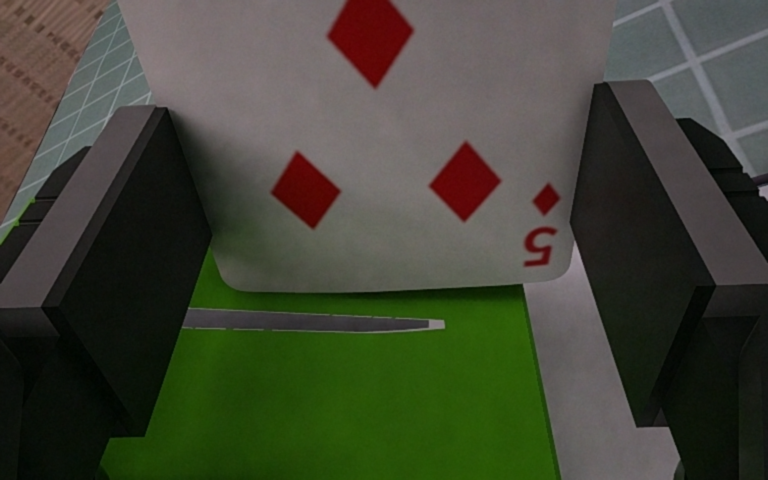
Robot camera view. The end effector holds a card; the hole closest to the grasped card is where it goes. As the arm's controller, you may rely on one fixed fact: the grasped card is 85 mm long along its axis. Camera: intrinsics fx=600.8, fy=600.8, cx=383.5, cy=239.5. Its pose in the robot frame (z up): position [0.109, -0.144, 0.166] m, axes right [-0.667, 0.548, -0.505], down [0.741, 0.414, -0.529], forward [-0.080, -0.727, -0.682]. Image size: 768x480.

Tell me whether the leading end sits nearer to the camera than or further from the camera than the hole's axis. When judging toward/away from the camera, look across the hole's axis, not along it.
Further

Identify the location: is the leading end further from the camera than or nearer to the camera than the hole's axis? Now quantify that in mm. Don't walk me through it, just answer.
3 mm further

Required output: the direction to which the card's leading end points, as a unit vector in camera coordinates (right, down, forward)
[0.07, 0.74, 0.67]

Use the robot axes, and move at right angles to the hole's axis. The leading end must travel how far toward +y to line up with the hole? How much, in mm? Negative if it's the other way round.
-8

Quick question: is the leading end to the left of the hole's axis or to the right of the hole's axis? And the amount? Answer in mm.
23 mm right

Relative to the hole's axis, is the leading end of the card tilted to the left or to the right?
Right

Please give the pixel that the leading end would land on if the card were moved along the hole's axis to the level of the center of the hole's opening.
(391, 301)

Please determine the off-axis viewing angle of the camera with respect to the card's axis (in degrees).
43

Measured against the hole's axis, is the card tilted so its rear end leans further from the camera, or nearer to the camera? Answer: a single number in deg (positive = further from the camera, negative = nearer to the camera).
2

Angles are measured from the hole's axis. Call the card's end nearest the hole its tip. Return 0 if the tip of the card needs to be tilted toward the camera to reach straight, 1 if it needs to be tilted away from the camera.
1

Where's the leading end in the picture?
(393, 287)

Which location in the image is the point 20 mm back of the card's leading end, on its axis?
(384, 189)

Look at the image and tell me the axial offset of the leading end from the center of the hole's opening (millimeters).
3

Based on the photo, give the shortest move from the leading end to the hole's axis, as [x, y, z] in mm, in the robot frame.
[17.4, -7.9, 13.5]

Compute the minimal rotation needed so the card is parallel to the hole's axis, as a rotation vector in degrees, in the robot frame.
[-5, -6, -2]
